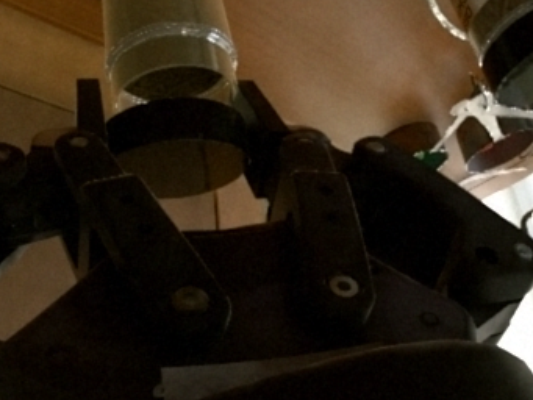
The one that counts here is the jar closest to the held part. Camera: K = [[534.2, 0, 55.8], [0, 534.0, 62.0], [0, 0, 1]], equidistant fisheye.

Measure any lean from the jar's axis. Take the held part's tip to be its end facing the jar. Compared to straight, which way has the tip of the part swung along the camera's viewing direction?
Toward the camera

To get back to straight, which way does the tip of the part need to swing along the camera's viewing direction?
Away from the camera

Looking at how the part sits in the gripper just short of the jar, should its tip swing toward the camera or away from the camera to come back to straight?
Its tip should swing 2.1° away from the camera.

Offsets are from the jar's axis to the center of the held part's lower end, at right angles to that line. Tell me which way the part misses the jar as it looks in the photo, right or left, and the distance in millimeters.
Left, 3 millimeters
